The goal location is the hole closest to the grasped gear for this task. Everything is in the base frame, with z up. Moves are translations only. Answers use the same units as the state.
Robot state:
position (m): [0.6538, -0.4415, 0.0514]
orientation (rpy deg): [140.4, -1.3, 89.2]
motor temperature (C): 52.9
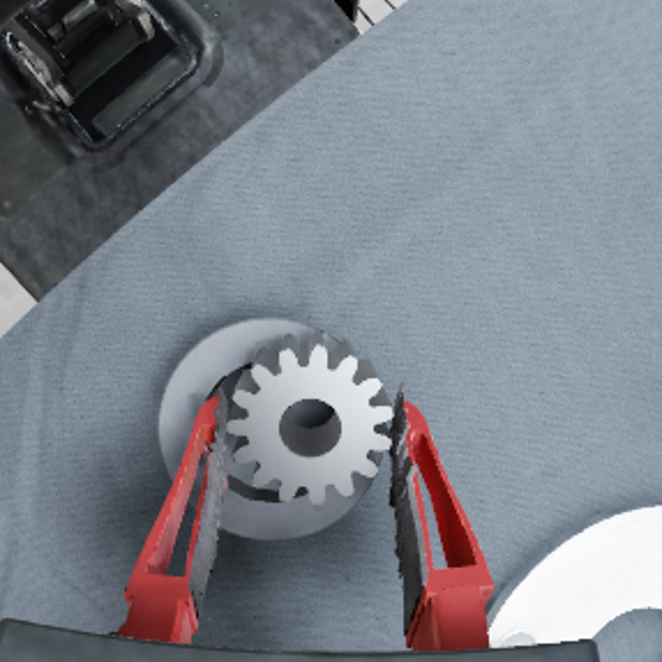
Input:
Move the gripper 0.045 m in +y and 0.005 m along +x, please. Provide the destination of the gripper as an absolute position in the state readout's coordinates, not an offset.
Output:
[0.6588, -0.3965, 0.0514]
